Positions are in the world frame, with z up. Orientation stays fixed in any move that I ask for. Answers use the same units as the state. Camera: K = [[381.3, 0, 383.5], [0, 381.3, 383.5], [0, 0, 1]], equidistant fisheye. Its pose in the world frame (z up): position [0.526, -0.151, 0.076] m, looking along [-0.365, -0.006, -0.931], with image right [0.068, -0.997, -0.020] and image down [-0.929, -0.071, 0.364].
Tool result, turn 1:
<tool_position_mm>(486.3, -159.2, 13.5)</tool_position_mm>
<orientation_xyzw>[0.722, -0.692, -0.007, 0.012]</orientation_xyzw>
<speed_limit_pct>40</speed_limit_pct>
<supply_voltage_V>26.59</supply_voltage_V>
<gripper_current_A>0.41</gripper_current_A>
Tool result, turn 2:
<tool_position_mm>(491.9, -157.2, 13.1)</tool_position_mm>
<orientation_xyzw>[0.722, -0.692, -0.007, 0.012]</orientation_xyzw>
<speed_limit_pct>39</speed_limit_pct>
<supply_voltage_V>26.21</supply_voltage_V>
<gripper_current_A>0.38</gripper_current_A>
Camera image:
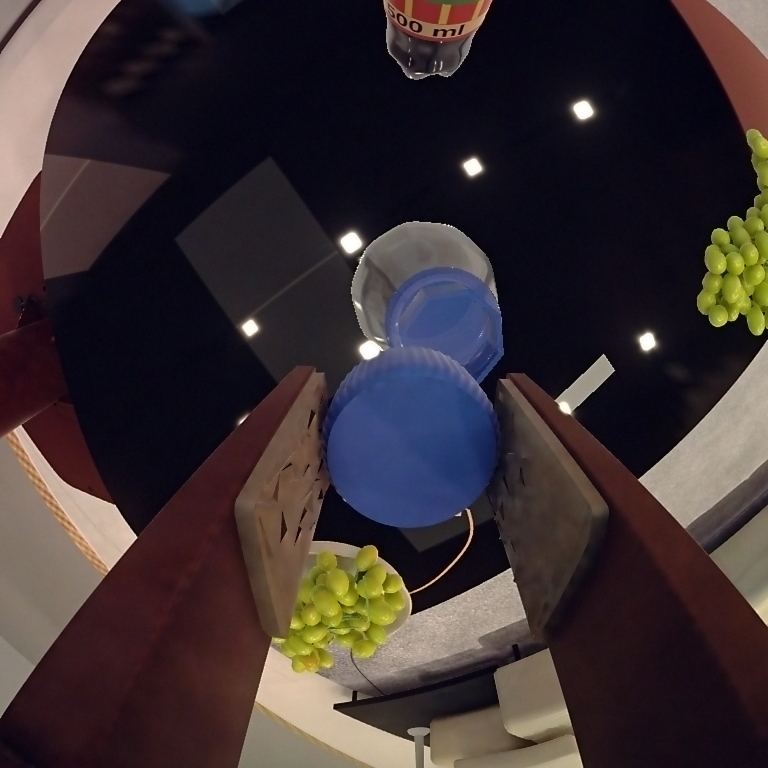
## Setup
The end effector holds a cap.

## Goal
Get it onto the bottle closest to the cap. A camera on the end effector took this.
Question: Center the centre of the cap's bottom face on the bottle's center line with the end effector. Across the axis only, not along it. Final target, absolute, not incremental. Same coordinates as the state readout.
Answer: (504.4, -167.1, 13.1)

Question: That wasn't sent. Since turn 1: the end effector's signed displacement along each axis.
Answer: (5.6, 2.0, -0.4)
